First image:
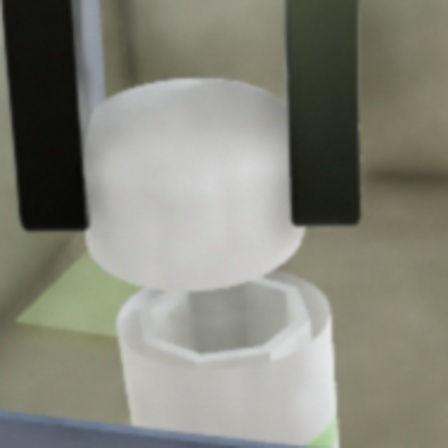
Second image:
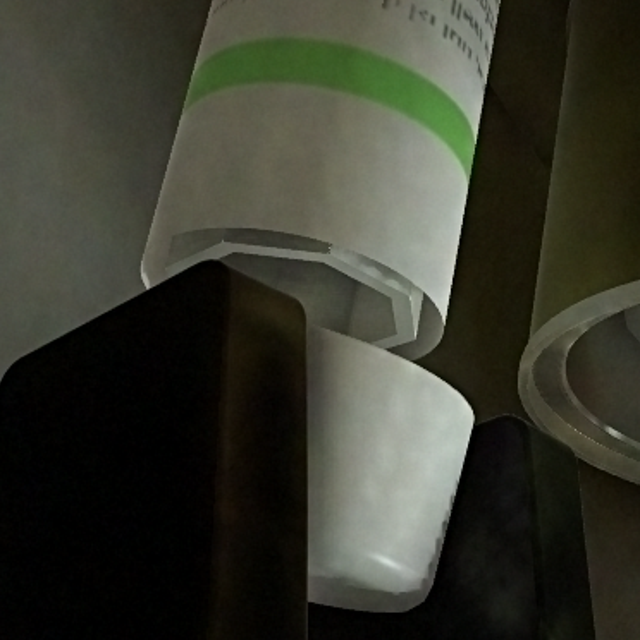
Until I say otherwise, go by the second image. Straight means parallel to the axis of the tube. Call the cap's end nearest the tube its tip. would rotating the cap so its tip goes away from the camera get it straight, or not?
yes
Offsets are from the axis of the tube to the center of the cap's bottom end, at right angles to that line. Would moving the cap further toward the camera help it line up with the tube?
No
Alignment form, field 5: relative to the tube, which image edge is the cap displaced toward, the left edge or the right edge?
Right edge
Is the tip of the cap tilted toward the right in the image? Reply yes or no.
yes
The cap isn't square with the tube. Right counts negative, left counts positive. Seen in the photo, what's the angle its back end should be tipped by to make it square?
-4°
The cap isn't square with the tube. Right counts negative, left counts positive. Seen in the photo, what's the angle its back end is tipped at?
4°
